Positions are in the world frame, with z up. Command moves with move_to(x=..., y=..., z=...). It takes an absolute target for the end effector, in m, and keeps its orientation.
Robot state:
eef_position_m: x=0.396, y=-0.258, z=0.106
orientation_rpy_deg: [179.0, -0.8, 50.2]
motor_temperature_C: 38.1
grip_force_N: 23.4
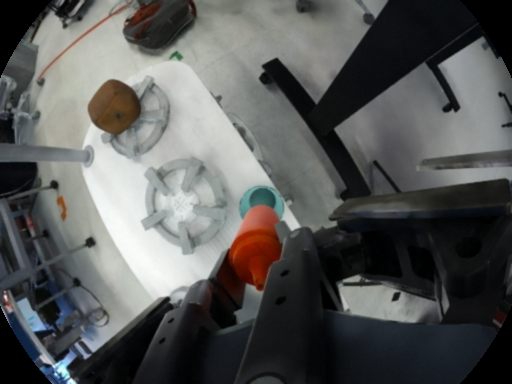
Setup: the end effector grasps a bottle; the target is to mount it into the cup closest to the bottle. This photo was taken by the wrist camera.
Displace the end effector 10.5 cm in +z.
move_to(x=0.396, y=-0.258, z=0.211)

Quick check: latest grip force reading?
23.4 N
